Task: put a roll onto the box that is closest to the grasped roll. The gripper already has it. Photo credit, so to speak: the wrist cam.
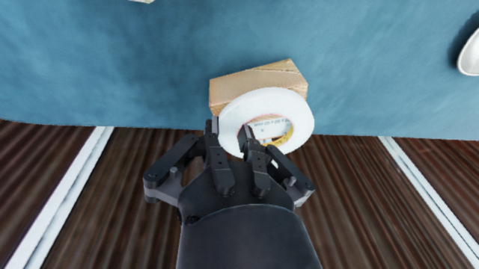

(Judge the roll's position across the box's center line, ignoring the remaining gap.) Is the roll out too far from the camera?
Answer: Yes

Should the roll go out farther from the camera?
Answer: No

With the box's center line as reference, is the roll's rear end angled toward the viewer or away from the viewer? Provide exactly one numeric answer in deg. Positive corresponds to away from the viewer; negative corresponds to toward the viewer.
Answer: 1.6

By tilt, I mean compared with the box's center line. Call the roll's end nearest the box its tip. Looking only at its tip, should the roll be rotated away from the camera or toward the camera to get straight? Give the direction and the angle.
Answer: Away from the camera, 1.6°

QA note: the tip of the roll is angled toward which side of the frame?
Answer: Right

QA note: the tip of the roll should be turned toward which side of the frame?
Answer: Left

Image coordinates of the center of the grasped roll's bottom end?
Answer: (263, 127)

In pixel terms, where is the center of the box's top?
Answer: (260, 121)

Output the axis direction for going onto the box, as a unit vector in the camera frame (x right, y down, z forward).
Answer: [-0.06, -0.77, 0.63]

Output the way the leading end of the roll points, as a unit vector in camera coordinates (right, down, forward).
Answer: [-0.04, -0.79, 0.61]

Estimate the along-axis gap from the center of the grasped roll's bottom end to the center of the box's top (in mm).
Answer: 6.4

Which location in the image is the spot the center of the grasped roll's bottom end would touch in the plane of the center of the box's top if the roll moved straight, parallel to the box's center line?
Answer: (262, 124)
